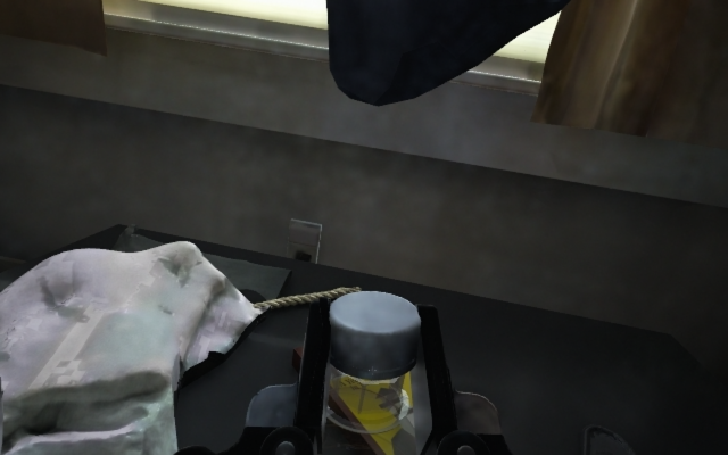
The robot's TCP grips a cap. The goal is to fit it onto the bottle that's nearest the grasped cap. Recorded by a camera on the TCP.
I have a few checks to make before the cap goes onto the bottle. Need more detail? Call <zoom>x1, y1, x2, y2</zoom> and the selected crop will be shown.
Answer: <zoom>300, 270, 440, 410</zoom>
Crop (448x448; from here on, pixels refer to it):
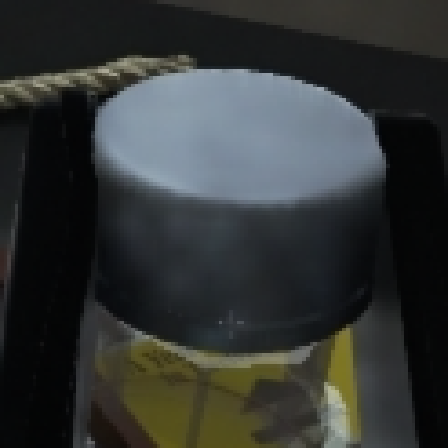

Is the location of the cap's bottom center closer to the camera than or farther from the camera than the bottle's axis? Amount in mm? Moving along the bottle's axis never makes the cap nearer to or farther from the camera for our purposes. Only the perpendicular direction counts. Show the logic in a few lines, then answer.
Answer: Bottom at [228, 261], bottle at [220, 289]
Gap along the axis ≈ 2.1 mm
Pushed straight on, it lands at [224, 280]
Its miss has a component of 9.5 px farther from the camera
Scale that way ≈ 6.24 px/mm
Offset = 9.5 / 6.24 = 1.5 mm
Answer: farther, 1.5 mm

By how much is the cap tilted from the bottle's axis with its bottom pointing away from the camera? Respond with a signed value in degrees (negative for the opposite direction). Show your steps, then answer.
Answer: Bottom at [228, 261]
10 mm back along its center line: [234, 168]
If it were straight, that would be at [245, 171]
The difference has a component of 1.1 px farther from the camera
At about 5.52 px/mm, that's 1.1 / 5.52 = 0.2 mm
Its top leans asin(0.2 / 10) = 1° that way, so its bottom points closer to the camera
Answer: -1
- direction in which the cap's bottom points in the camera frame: [-0.06, 0.96, 0.28]
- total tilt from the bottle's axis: 6 degrees
